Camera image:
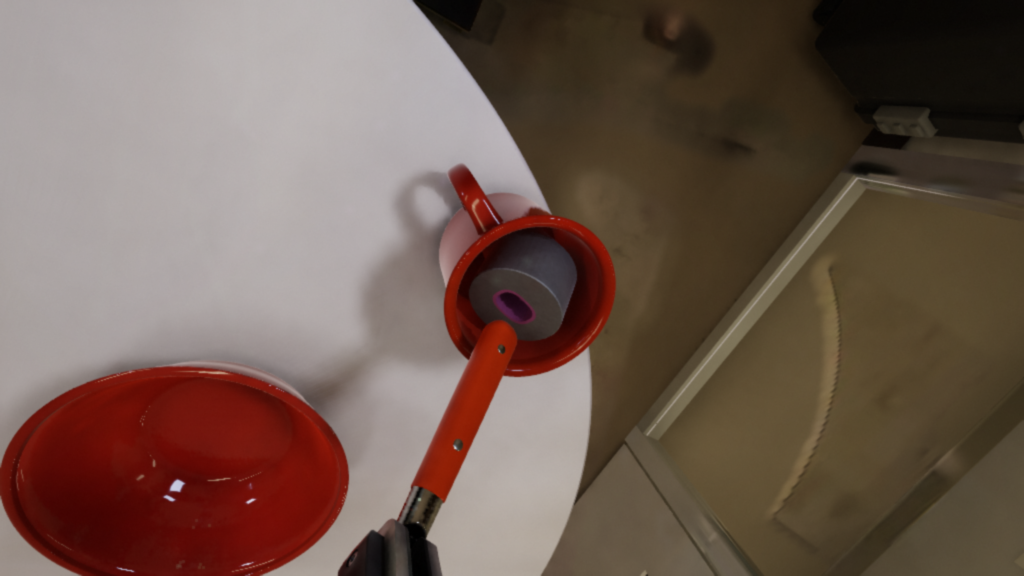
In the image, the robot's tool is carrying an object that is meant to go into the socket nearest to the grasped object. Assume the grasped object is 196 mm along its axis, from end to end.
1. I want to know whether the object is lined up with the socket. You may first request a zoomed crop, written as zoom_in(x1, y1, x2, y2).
zoom_in(410, 270, 590, 450)
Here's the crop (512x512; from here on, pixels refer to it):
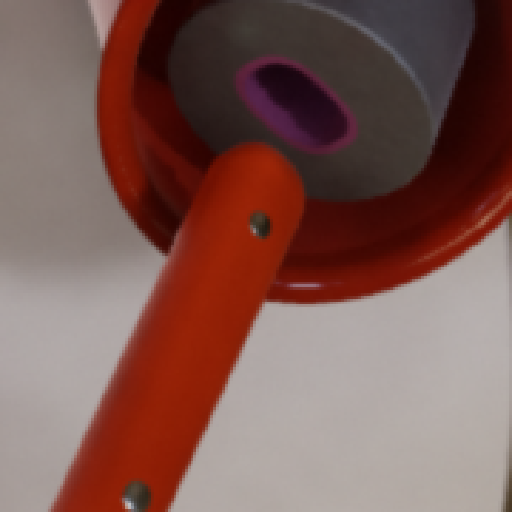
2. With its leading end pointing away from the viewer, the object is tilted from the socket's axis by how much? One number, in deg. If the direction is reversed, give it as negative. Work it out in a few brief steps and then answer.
If it were straight, the object would be seen about 52° from end-on
It's seen about 53° from end-on
Its back end leans 53 - 52 = 1° away from the viewer, so its leading end points toward the viewer
Answer: -1
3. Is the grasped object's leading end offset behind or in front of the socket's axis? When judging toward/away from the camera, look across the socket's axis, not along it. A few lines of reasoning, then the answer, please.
Leading end at x=272, y=156, socket at x=296, y=106
Gap along the axis ≈ 14.6 mm
Pushed straight in, it lands at x=298, y=100
Its miss has a component of 6.6 px toward the viewer
Scale that way ≈ 3.5 px/mm
Offset = 6.6 / 3.5 = 1.9 mm
Answer: In front
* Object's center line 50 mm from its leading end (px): x=161, y=395
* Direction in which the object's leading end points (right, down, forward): [0.32, -0.67, 0.67]
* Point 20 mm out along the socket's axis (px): x=259, y=184
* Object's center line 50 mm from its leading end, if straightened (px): x=160, y=392
